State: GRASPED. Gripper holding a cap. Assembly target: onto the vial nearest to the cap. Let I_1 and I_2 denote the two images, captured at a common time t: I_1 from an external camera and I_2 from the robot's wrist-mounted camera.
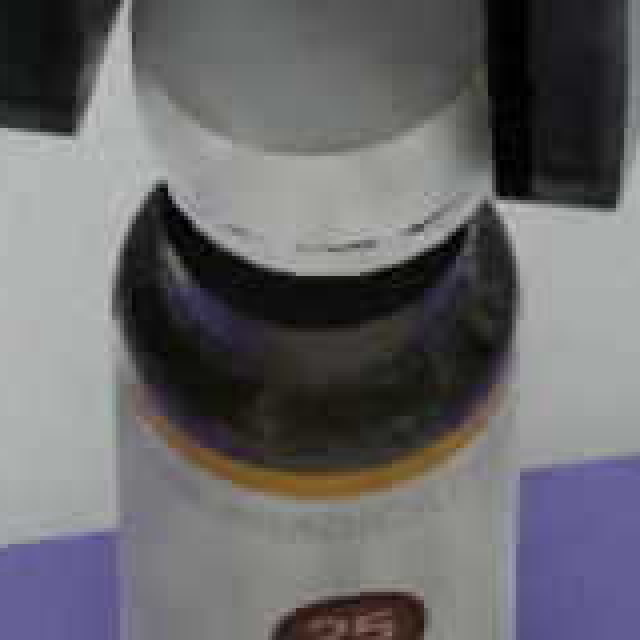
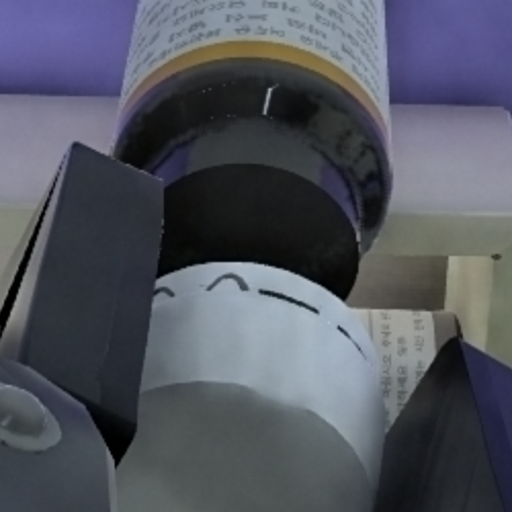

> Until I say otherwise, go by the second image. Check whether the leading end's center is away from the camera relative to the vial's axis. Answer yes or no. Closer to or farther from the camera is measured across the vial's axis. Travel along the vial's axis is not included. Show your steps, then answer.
The second image: leading end at (243, 369), vial at (245, 258)
The first image: leading end at (333, 123), vial at (317, 197)
Let g be the gap along the axis, d the offset away from the second image's camera, and s the offset to the right in the second image
s ≈ 0.4 mm
In the second image it looks 8.4 mm out along the axis: 0.6 g + 0.8 d = 8.4
In the first image it looks 4.2 mm out along the axis: 0.55 g - 0.81 d + 0.21 s = 4.2
Solving: g = 10.9 mm, d = 2.3 mm
Answer: yes
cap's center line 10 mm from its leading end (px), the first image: (321, 30)
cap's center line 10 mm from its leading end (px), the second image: (226, 462)
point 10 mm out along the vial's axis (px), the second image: (240, 338)
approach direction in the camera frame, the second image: [-0.01, -0.56, 0.83]
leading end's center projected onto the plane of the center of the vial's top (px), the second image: (248, 281)
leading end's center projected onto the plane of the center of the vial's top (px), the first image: (333, 228)
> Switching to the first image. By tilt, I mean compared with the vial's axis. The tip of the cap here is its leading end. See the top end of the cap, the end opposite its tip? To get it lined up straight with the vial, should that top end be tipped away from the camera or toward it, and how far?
Away from the camera, 2 degrees.
